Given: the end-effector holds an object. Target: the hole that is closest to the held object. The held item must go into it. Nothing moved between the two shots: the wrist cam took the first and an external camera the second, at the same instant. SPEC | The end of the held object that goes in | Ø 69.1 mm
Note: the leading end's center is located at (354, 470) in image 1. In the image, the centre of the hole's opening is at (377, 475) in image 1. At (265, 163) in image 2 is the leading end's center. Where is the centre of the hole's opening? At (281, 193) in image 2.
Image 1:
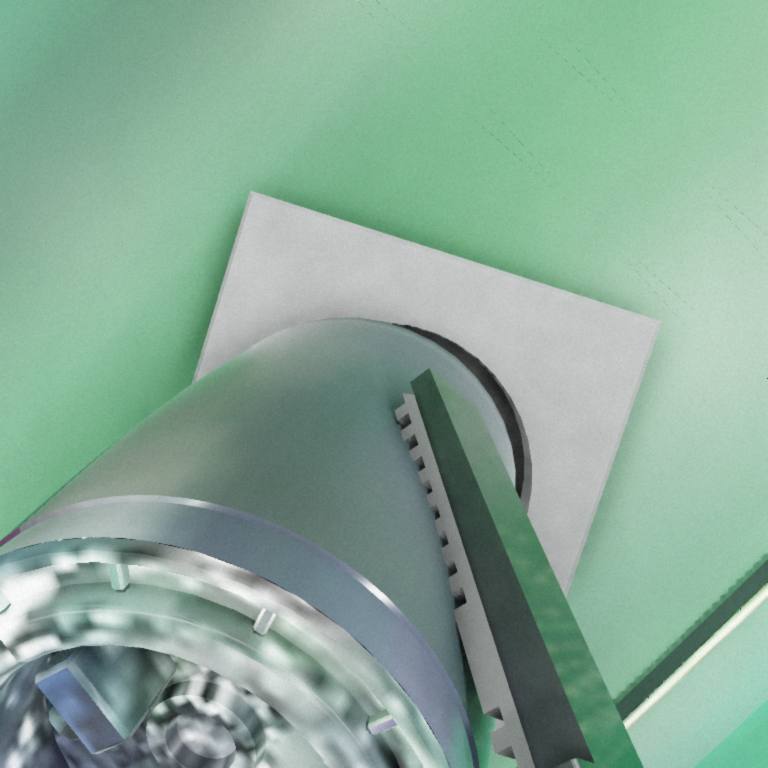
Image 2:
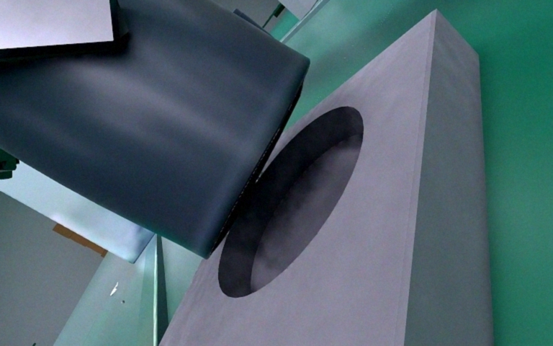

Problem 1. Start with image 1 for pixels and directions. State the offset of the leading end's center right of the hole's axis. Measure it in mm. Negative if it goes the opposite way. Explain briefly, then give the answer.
Leading end at (354, 470), hole at (377, 475)
Gap along the axis ≈ 9.7 mm
Pushed straight in, it lands at (358, 463)
Its miss has a component of 19.7 px left
Scale that way ≈ 4.36 px/mm
Offset = 19.7 / 4.36 = 4.5 mm
Final answer: -4.5
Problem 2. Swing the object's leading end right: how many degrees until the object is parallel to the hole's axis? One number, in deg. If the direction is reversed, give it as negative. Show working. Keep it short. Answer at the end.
Leading end at (354, 470)
50 mm back along its center line: (280, 601)
If it were straight, that would be at (323, 527)
The difference has a component of 45.8 px left
At about 6.45 px/mm, that's 45.8 / 6.45 = 7.1 mm
Its tail end leans asin(7.1 / 50) = 8° that way, so its leading end points right
Final answer: -8
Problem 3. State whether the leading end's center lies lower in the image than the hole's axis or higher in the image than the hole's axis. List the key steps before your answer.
Leading end at (354, 470), hole at (377, 475)
Gap along the axis ≈ 9.7 mm
Pushed straight in, it lands at (358, 463)
Its miss has a component of 11.6 px up in the image
Scale that way ≈ 4.33 px/mm
Offset = 11.6 / 4.33 = 2.7 mm
Final answer: higher
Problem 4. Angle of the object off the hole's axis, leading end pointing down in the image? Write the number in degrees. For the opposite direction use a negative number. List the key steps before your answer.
Leading end at (354, 470)
50 mm back along its center line: (280, 601)
If it were straight, that would be at (323, 527)
The difference has a component of 79.4 px down in the image
At about 6.39 px/mm, that's 79.4 / 6.39 = 12.4 mm
Its tail end leans asin(12.4 / 50) = 14° that way, so its leading end points up in the image
Final answer: -14
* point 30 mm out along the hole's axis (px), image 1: (368, 503)
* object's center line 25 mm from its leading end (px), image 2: (197, 126)
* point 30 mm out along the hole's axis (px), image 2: (204, 139)
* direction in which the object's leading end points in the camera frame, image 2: [0.88, 0.48, 0.03]
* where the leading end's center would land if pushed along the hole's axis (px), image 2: (288, 180)
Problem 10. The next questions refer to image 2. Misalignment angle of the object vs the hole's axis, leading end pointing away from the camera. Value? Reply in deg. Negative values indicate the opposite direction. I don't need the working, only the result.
-15
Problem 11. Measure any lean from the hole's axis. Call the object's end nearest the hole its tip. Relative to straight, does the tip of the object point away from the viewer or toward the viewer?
toward
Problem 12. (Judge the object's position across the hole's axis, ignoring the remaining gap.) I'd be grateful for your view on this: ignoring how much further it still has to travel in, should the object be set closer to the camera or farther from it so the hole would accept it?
closer
